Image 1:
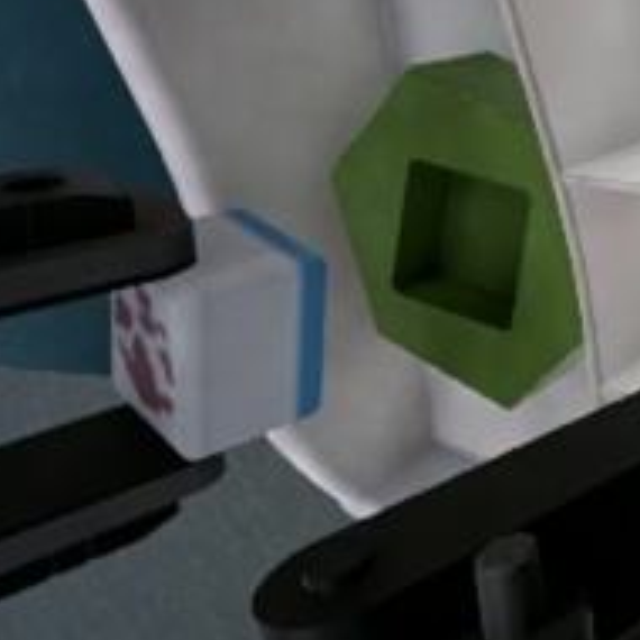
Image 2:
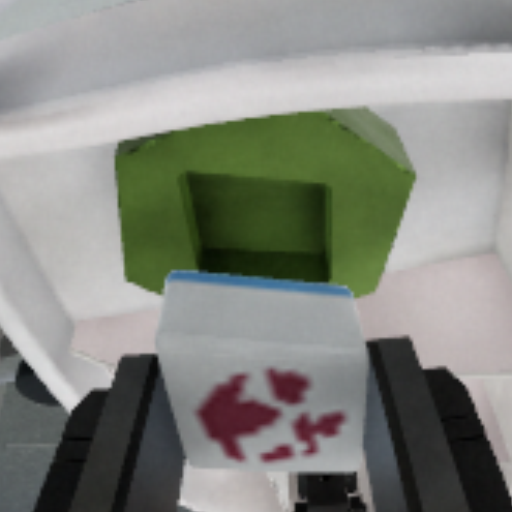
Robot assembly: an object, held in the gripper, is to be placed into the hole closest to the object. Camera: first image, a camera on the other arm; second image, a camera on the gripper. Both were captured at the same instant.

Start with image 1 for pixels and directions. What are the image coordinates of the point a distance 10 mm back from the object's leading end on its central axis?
(214, 326)

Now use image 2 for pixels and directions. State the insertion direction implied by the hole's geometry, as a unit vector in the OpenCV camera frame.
[0.00, -0.68, 0.73]

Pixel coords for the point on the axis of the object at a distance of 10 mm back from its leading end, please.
(268, 379)

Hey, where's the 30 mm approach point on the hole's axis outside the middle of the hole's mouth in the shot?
(267, 341)

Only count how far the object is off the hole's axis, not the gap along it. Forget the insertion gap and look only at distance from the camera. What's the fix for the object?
Move it away from the camera.

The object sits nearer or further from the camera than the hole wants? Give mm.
Nearer, 3.2 mm.

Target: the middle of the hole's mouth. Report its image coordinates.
(261, 233)

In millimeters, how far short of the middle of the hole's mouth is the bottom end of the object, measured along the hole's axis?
32.3 mm

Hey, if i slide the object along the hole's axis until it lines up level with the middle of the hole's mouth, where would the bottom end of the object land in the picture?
(259, 222)

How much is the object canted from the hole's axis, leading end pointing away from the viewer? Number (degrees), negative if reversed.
+12

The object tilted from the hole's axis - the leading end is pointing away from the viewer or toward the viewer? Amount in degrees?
12 deg away

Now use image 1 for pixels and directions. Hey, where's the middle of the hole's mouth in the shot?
(457, 244)

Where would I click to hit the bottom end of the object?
(284, 305)

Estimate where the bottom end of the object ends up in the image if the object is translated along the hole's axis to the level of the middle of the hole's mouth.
(445, 240)

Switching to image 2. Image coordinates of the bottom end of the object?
(266, 340)

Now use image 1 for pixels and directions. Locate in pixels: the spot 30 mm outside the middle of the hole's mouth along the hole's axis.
(311, 305)

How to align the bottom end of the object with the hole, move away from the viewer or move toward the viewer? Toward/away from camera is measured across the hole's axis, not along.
toward

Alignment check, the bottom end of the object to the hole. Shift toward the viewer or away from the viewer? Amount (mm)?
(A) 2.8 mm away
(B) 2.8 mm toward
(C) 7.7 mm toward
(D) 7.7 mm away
B

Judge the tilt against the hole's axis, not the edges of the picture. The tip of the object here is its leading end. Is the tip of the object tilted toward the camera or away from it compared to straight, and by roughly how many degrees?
Toward the camera, 10°

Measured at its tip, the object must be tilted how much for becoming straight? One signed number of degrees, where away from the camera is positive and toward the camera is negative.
+10°
